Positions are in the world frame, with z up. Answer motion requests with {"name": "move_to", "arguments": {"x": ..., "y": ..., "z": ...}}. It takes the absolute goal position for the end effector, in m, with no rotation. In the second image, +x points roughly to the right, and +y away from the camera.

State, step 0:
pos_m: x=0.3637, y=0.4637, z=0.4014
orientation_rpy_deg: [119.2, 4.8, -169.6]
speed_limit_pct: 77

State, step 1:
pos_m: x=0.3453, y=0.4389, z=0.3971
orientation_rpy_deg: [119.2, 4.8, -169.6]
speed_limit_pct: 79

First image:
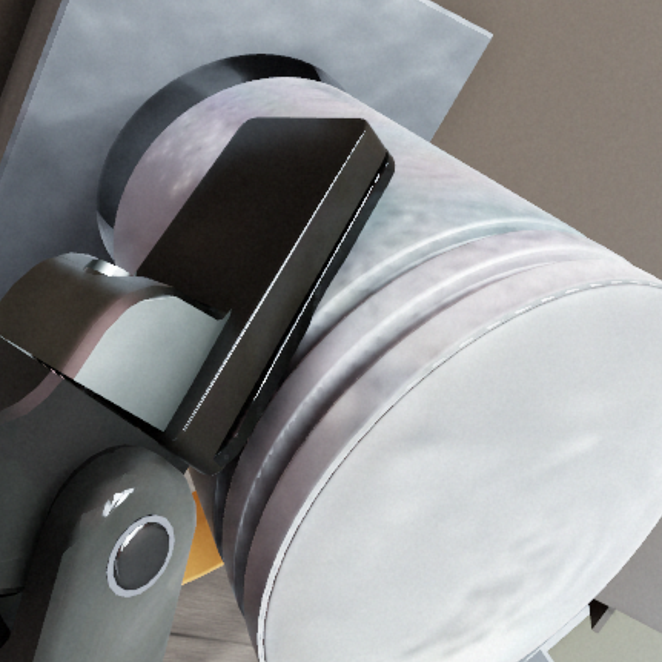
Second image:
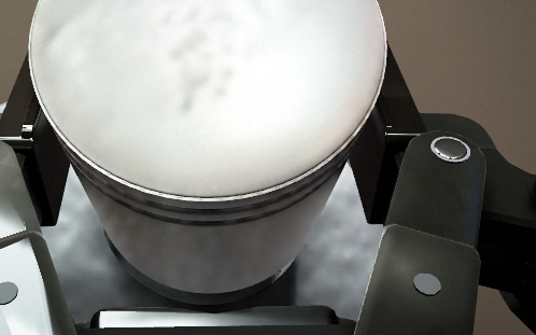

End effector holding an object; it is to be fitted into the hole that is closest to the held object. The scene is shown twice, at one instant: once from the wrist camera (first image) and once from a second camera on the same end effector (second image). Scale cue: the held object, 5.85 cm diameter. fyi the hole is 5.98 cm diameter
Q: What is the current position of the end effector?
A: x=0.3453, y=0.4389, z=0.3971
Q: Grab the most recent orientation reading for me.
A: [119.2, 4.8, -169.6]
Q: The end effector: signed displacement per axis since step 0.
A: x=-0.0184, y=-0.0248, z=-0.0043
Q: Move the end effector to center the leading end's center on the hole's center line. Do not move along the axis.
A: {"name": "move_to", "arguments": {"x": 0.3456, "y": 0.4388, "z": 0.3971}}
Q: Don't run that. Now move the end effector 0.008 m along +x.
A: {"name": "move_to", "arguments": {"x": 0.3533, "y": 0.4389, "z": 0.3971}}
